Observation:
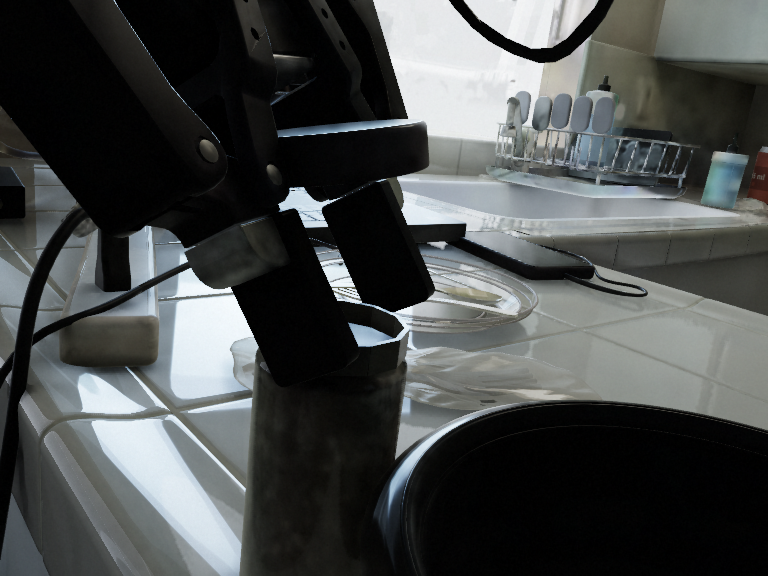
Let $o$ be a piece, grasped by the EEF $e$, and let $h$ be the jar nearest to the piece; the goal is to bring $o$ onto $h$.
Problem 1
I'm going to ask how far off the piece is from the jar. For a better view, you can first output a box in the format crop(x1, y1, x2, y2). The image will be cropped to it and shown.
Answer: crop(90, 30, 480, 420)
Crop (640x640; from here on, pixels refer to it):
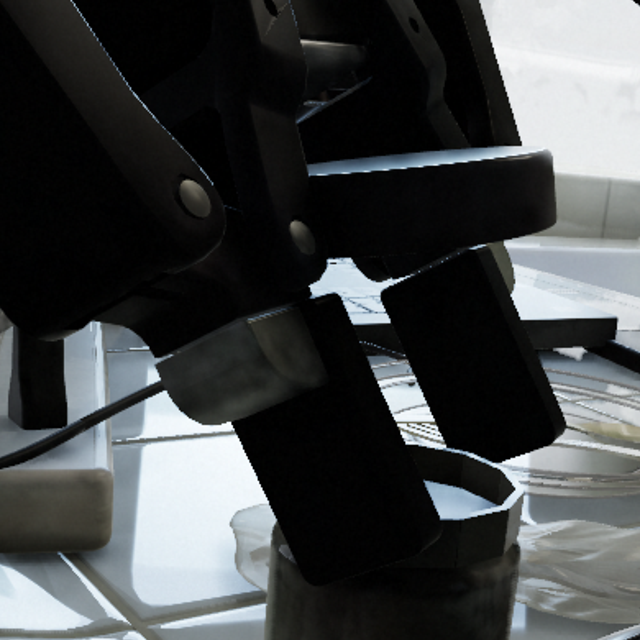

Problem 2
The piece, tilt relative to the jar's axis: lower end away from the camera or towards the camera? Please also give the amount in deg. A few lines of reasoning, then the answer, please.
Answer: If it were straight, the piece would be seen about 84° from end-on
It's seen about 83° from end-on
Its rear end leans 84 - 83 = 1° towards the camera, so its lower end points away from the camera
Answer: 1° away

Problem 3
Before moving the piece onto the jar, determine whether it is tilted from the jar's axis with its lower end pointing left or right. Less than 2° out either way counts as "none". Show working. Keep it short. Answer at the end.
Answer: Lower end at (410, 235)
10 mm back along its center line: (403, 167)
If it were straight, that would be at (416, 167)
The difference has a component of 13.7 px left
At about 6.73 px/mm, that's 13.7 / 6.73 = 2.0 mm
Its rear end leans asin(2.0 / 10) = 12° that way, so its lower end points right
Answer: right

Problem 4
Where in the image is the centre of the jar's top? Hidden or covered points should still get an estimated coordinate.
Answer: (405, 475)

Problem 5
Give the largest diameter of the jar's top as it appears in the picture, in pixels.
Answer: 240

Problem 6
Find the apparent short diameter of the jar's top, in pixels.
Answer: 76

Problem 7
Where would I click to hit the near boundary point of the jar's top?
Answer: (402, 518)

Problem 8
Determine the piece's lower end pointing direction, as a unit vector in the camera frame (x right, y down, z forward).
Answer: [0.09, 0.95, 0.28]

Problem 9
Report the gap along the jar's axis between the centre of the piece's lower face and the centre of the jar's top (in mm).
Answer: 38.2

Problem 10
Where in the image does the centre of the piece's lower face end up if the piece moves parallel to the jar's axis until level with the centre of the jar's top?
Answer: (386, 473)

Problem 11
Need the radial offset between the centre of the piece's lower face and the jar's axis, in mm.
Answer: 3.1
